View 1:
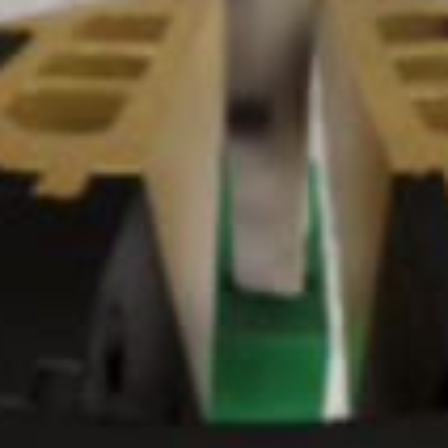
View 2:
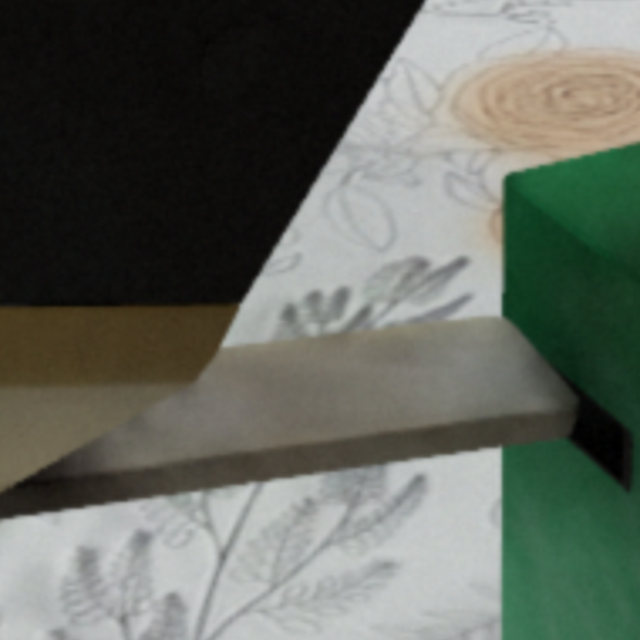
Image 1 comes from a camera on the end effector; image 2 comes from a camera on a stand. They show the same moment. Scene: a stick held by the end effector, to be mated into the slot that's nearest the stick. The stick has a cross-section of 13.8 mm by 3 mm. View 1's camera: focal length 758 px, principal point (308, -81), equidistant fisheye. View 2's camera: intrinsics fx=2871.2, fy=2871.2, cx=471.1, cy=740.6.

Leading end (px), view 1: (269, 287)
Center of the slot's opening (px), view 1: (268, 282)
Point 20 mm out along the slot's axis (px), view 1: (269, 210)
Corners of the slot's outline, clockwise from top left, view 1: (231, 274), (305, 275), (306, 290), (230, 289)
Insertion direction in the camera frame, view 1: [-0.04, 0.96, 0.28]
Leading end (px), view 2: (542, 373)
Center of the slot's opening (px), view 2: (573, 413)
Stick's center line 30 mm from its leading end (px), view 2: (203, 417)
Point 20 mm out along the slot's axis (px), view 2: (353, 475)
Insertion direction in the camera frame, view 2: [0.88, -0.28, 0.39]
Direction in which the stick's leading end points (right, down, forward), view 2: [0.86, -0.17, 0.48]
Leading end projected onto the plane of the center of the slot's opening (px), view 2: (573, 364)
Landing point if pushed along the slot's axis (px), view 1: (269, 297)
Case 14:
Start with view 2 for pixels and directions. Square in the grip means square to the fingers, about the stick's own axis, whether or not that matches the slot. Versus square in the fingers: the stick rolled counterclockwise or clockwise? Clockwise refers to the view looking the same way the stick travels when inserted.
Clockwise
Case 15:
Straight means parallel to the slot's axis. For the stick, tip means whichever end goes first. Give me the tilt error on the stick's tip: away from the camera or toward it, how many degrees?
Away from the camera, 5°
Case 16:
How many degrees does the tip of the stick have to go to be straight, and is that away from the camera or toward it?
5°, toward the camera
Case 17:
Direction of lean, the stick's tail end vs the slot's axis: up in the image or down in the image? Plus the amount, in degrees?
Up, 6°
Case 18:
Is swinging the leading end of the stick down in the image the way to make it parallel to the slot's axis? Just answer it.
No
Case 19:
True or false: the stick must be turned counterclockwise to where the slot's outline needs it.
True
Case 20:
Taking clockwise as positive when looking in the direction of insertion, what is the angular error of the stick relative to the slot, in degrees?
9°
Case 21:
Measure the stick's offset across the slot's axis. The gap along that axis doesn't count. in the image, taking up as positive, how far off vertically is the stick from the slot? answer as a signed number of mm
+3.8 mm
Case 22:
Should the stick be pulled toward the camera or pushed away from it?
pushed
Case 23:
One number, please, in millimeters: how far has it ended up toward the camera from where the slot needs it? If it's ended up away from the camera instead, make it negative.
+2.3 mm
